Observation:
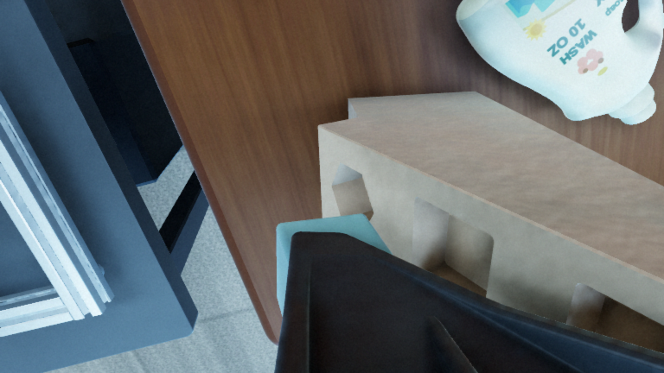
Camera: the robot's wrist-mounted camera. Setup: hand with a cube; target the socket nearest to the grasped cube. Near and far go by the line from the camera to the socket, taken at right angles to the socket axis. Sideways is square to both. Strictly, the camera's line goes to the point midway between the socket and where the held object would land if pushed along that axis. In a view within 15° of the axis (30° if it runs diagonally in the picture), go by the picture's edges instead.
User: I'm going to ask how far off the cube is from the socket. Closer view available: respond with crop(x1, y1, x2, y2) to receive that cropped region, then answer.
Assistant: crop(230, 13, 590, 373)
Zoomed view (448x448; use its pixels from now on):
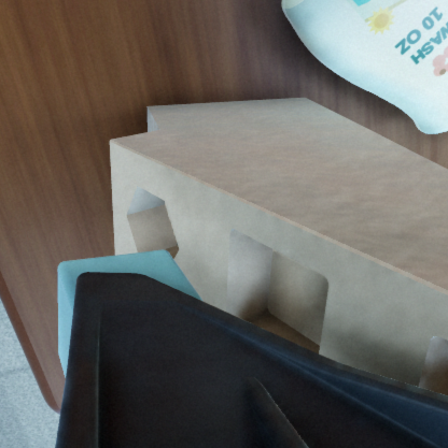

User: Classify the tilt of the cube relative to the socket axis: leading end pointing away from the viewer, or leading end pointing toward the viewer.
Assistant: toward

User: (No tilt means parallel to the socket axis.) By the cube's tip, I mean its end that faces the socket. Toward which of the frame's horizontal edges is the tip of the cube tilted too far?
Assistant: Toward the bottom edge

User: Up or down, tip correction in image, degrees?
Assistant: Up 12°

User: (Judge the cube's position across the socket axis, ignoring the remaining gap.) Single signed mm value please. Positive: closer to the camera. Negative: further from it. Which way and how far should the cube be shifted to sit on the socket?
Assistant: 2.6

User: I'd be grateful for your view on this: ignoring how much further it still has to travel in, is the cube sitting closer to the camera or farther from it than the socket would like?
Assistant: farther

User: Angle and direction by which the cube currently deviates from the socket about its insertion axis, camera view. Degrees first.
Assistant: 5° clockwise
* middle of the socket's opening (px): (269, 308)
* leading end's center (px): (183, 327)
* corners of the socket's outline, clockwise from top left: (230, 226), (329, 278), (312, 396), (224, 329)
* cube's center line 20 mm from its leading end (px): (85, 343)
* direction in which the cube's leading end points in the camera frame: [0.95, -0.09, 0.29]
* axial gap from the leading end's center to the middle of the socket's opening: 19.4 mm
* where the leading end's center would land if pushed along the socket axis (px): (255, 297)
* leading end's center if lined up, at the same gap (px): (196, 340)
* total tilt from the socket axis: 14°
